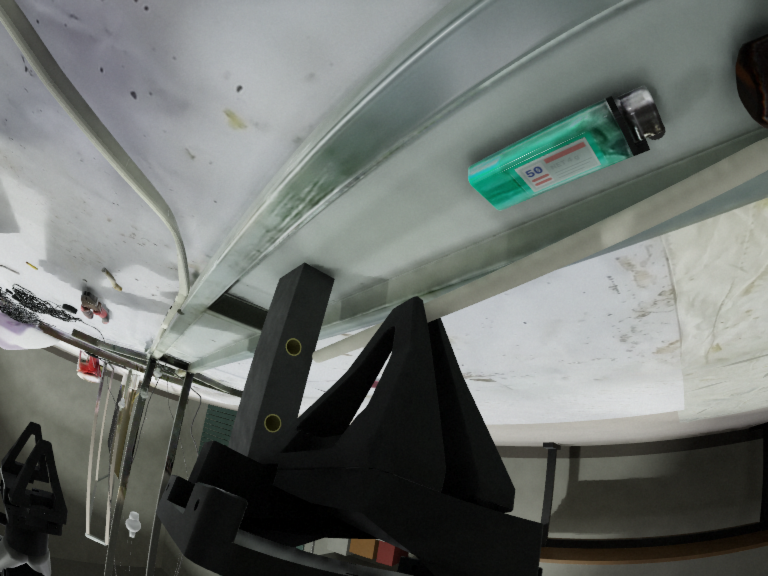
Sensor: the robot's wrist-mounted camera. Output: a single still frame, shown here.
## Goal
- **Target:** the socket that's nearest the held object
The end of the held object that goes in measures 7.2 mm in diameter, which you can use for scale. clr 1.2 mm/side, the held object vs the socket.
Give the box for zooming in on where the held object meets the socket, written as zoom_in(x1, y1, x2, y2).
zoom_in(270, 300, 370, 400)
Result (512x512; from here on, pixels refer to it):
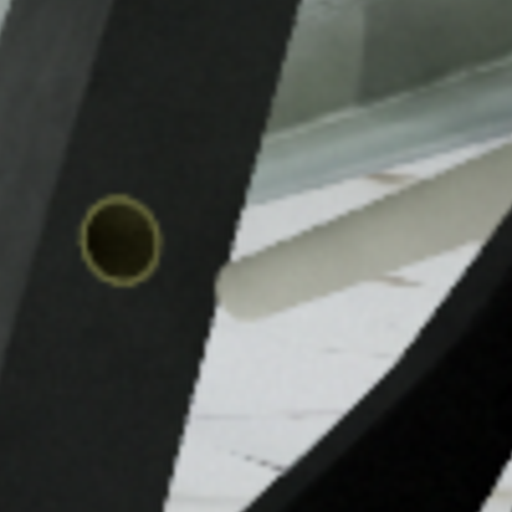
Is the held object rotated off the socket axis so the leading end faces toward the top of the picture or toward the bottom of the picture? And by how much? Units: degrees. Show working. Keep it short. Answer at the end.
Leading end at (242, 291)
30 mm back along its center line: (382, 236)
If it were straight, that would be at (395, 264)
The difference has a component of 29.8 px toward the top of the picture
At about 10.27 px/mm, that's 29.8 / 10.27 = 2.9 mm
Its back end leans asin(2.9 / 30) = 6° that way, so its leading end points toward the bottom of the picture
=> down, 6°
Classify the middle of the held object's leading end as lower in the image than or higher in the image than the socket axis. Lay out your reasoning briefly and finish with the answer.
Leading end at (242, 291), socket at (120, 240)
Gap along the axis ≈ 29.7 mm
Pushed straight in, it lands at (124, 312)
Its miss has a component of 70.7 px toward the bottom of the picture
Scale that way ≈ 8.06 px/mm
Offset = 70.7 / 8.06 = 8.8 mm
=> lower
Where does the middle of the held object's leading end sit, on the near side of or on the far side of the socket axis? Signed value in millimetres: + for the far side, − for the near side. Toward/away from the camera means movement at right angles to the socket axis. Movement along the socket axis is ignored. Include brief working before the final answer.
Leading end at (242, 291), socket at (120, 240)
Gap along the axis ≈ 29.7 mm
Pushed straight in, it lands at (124, 312)
Its miss has a component of 11.5 px to the near side
Scale that way ≈ 7.13 px/mm
Offset = 11.5 / 7.13 = 1.6 mm
=> -1.6
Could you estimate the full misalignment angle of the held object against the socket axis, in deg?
6°
